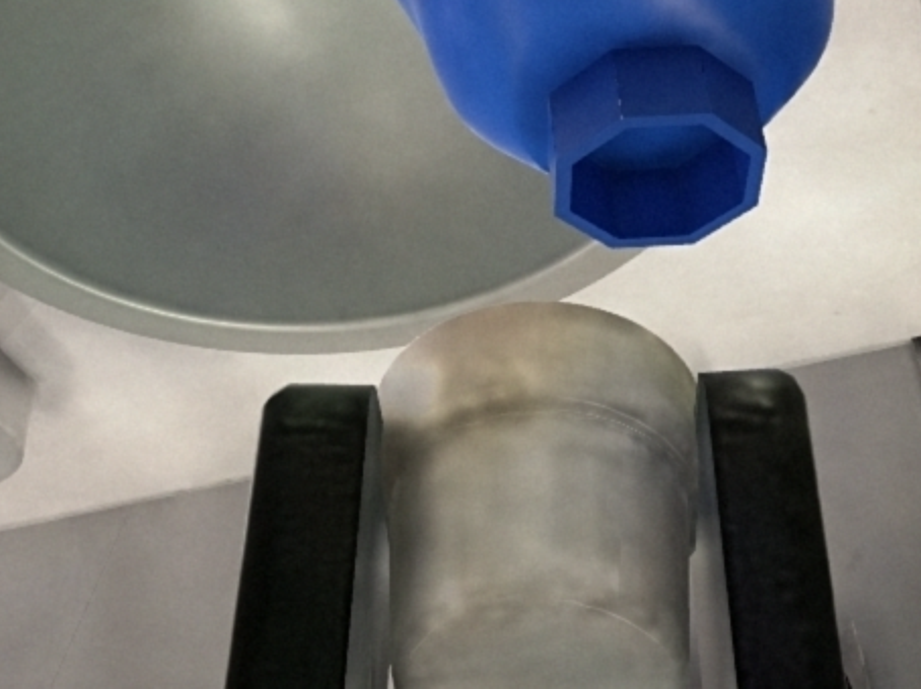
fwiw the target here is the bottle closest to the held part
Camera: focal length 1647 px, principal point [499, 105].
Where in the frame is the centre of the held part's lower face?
[537, 417]
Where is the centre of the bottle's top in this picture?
[660, 185]
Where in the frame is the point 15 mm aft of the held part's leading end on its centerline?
[537, 579]
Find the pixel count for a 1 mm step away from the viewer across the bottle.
6.9
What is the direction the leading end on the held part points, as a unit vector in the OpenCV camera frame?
[0.02, -0.58, 0.81]
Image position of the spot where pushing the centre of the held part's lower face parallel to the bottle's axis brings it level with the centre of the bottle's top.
[512, 154]
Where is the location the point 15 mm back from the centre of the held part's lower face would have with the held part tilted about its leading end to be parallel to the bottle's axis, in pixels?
[556, 606]
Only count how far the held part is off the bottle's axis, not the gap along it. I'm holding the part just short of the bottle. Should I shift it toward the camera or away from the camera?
I should shift it away from the camera.
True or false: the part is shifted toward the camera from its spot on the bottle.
True
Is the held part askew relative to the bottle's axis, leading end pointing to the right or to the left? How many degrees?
3 degrees right
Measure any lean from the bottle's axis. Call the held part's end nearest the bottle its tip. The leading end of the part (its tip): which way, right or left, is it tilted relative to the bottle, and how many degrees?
Right, 3°
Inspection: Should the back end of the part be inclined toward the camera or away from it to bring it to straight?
The back end should be inclined 14° away from the camera.
